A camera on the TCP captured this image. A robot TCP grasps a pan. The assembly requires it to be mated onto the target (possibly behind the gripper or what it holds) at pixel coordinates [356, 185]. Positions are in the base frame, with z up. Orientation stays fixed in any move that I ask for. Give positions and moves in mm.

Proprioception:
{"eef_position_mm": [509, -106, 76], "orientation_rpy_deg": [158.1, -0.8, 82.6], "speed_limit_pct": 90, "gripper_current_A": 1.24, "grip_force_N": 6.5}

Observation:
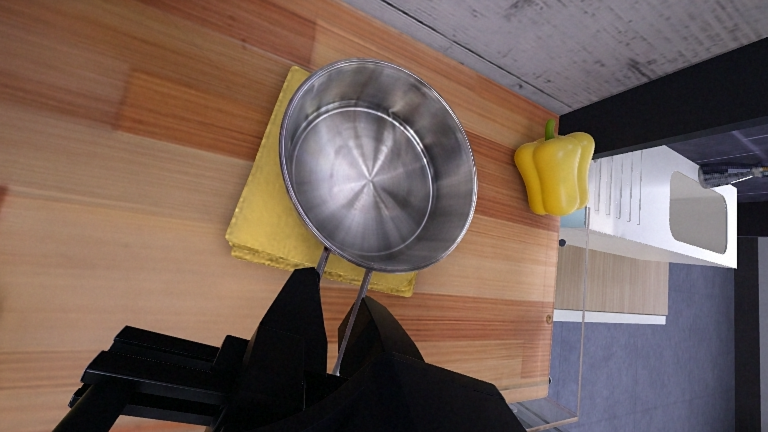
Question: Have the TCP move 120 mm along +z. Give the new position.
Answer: [509, -106, 196]

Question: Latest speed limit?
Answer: 90%
